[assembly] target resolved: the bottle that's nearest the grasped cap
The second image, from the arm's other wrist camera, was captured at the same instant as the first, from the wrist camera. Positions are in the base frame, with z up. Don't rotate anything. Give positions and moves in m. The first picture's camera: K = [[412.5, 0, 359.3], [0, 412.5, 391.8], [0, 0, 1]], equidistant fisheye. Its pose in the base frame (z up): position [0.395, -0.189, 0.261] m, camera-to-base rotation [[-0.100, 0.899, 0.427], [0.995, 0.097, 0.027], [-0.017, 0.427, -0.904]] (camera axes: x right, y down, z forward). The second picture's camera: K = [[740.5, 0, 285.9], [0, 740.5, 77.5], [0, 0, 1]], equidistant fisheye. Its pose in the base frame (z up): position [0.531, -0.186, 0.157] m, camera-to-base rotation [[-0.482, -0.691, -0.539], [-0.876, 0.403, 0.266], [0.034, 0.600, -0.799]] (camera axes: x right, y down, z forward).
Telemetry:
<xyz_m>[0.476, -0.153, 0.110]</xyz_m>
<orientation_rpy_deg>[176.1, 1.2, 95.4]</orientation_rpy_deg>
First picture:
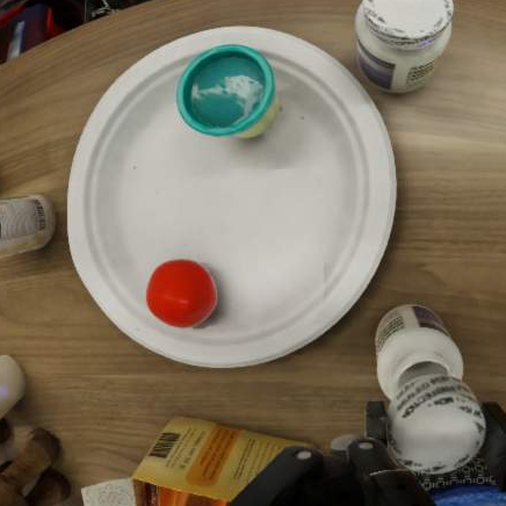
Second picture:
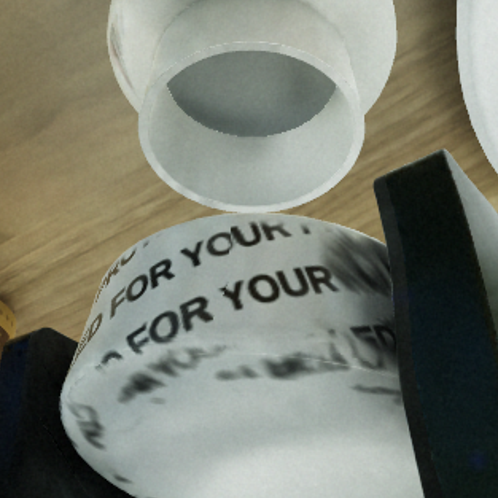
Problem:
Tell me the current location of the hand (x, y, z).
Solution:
[0.476, -0.153, 0.110]

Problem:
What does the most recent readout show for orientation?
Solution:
[176.1, 1.2, 95.4]
